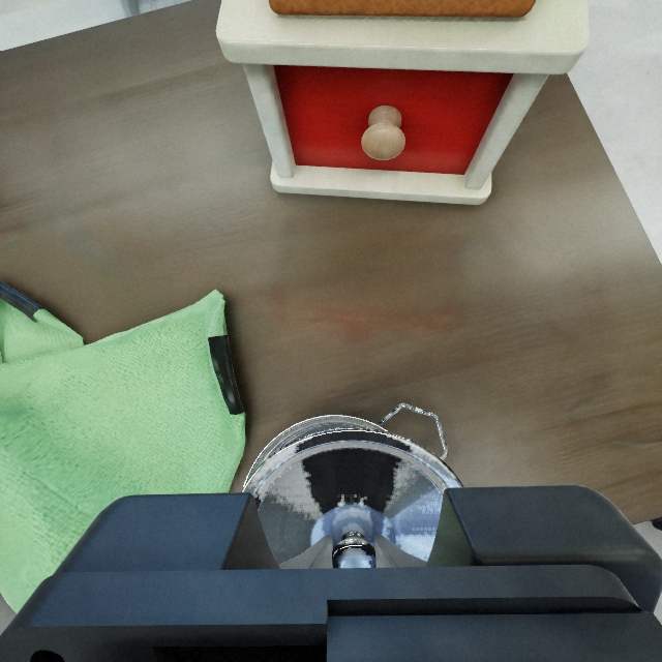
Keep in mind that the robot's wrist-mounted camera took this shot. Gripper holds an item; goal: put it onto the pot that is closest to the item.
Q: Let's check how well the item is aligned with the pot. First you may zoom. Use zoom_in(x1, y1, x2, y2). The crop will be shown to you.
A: zoom_in(150, 272, 540, 662)
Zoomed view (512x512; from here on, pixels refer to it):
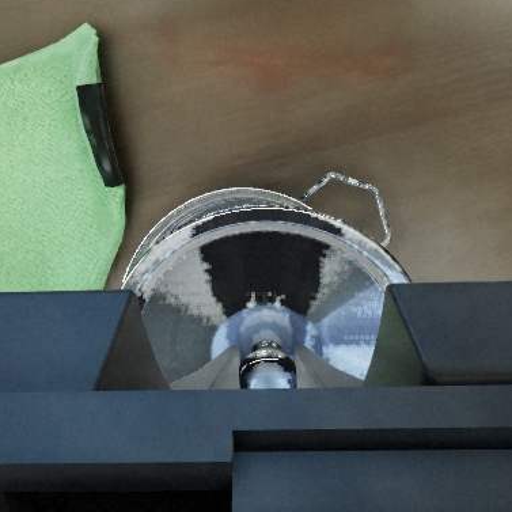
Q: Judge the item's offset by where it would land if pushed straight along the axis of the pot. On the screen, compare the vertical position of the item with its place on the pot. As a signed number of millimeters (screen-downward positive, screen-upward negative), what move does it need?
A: +1.5 mm
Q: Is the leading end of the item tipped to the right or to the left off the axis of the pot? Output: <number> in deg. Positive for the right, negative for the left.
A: -1
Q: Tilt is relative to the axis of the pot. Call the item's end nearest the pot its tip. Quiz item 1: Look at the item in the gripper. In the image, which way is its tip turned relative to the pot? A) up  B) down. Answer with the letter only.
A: A
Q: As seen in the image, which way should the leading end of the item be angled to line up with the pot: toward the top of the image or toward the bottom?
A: bottom
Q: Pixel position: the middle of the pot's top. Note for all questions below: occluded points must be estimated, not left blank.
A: (244, 320)
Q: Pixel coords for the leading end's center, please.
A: (266, 347)
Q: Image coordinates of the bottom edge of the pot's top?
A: (244, 471)
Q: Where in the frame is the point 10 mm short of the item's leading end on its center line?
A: (267, 374)
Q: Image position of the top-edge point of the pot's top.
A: (243, 186)
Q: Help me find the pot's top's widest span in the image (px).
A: 283 px
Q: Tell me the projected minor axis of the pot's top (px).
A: 259 px
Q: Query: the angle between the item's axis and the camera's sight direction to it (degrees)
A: 42 deg
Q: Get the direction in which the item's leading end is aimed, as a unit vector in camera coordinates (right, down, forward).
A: [0.03, -0.21, 0.98]
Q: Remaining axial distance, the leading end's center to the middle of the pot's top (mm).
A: 34.4 mm
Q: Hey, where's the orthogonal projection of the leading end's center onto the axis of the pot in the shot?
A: (239, 352)
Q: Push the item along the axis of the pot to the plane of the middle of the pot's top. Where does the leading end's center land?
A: (266, 316)
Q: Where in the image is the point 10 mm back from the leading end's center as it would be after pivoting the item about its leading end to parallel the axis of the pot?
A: (267, 359)
